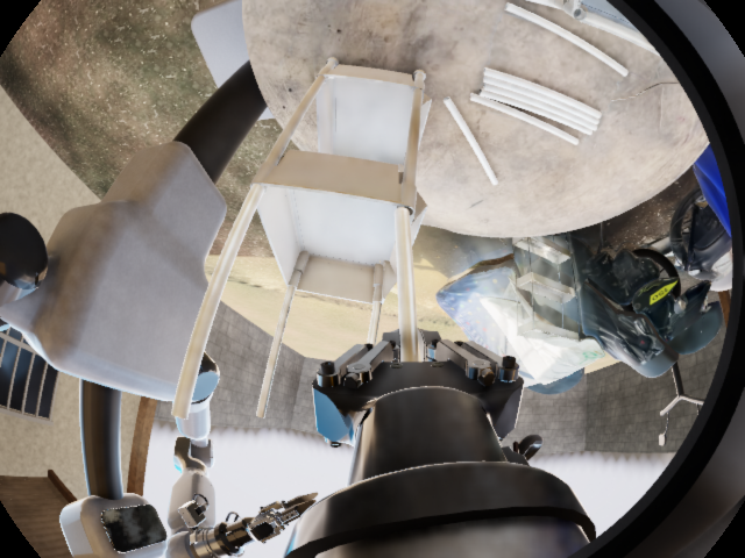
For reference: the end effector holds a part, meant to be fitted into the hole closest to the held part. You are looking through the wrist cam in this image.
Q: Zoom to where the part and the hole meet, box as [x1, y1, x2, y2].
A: [350, 160, 470, 280]
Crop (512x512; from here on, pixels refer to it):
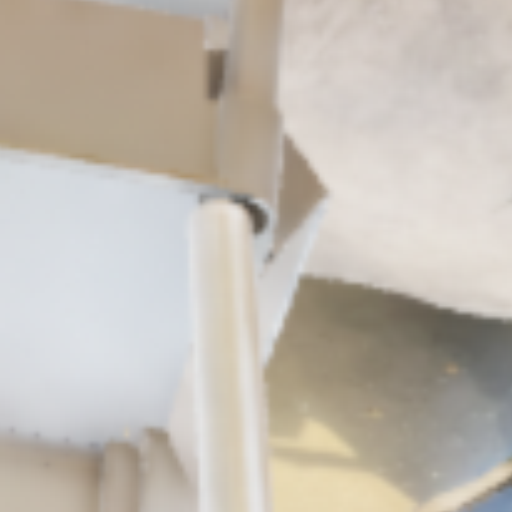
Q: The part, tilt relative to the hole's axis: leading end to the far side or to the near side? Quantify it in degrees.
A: far side, 1.2 degrees
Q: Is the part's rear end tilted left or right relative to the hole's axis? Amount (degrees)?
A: right, 8.5 degrees
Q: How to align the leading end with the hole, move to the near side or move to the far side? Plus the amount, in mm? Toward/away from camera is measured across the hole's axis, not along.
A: far side, 2.6 mm
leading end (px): (218, 220)
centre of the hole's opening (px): (235, 217)
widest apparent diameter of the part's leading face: 63 px
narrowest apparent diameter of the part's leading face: 40 px
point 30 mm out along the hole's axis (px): (223, 323)
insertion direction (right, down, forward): [0.15, -0.89, 0.44]
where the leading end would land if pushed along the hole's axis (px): (220, 208)
